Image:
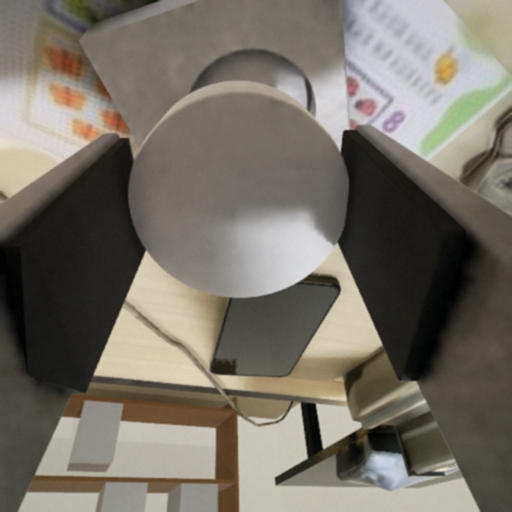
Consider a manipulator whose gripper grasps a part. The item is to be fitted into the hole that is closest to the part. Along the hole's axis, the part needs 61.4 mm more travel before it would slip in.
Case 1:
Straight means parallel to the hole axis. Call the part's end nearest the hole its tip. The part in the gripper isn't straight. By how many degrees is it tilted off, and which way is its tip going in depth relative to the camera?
17°, tip away from the camera

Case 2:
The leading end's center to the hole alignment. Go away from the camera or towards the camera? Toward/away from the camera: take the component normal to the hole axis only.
Away
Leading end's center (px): (239, 183)
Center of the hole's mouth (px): (251, 118)
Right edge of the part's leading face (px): (332, 176)
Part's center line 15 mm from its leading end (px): (240, 204)
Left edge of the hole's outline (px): (187, 122)
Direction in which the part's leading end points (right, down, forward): [-0.05, -0.53, 0.85]
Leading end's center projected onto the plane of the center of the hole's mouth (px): (236, 86)
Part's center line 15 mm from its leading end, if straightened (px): (241, 219)
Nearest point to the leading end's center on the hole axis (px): (260, 217)
